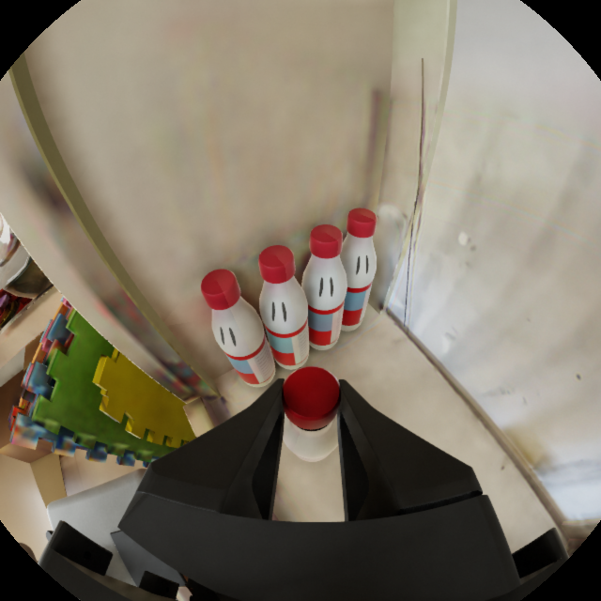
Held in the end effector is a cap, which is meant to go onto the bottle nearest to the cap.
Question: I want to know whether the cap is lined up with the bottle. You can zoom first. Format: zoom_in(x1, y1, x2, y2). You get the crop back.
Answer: zoom_in(260, 350, 360, 450)
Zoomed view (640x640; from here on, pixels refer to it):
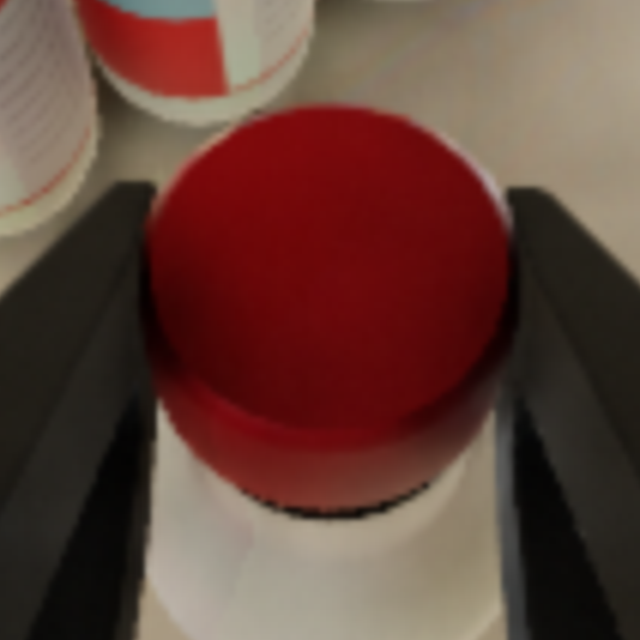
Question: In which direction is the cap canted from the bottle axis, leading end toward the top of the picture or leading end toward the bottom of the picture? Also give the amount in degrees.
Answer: down, 5 degrees
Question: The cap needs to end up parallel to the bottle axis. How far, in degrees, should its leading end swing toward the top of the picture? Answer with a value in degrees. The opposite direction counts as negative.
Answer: 5
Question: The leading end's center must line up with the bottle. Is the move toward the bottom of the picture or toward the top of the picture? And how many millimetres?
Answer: down, 2.1 mm
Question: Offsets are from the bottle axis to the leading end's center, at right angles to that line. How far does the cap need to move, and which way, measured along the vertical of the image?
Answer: 2.1 mm toward the bottom
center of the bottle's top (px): [332, 376]
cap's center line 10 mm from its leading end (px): [329, 287]
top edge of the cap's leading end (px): [325, 179]
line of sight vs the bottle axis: 14 degrees
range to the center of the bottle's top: 11.9 cm
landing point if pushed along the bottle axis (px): [328, 348]
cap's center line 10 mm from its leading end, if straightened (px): [327, 299]
